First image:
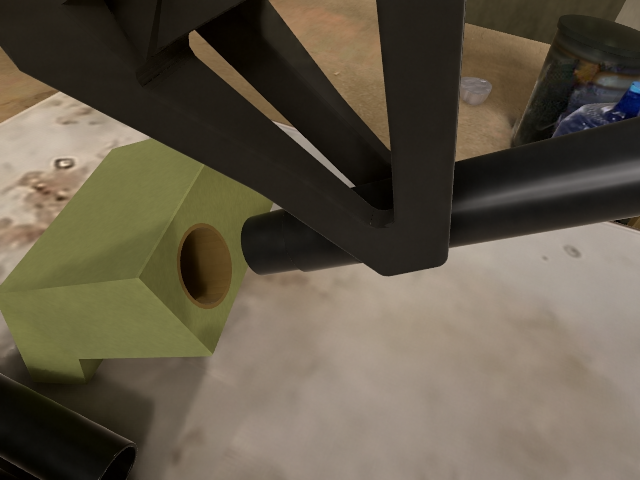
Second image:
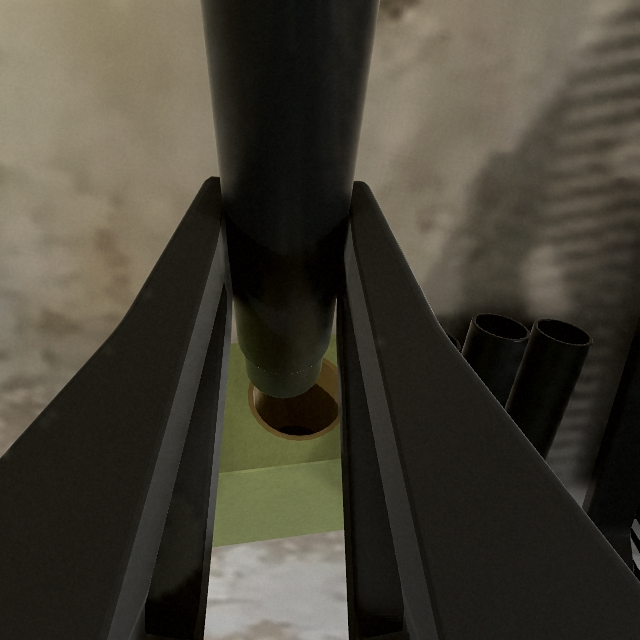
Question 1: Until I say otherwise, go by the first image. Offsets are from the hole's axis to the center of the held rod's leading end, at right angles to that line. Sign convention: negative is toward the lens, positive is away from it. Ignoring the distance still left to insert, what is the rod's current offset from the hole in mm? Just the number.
1.9
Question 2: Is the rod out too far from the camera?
Yes
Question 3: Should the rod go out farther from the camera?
No
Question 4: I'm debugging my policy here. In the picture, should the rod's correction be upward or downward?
Downward
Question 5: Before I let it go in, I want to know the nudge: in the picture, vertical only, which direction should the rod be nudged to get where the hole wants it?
Down
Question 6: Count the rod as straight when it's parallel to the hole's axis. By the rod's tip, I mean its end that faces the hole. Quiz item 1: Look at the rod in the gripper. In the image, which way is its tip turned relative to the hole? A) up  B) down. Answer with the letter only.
B
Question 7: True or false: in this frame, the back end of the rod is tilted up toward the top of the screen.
True
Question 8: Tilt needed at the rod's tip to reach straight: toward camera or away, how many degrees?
Toward, 2°
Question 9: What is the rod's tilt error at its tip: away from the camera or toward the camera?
The tip is off by 2° away from the camera.
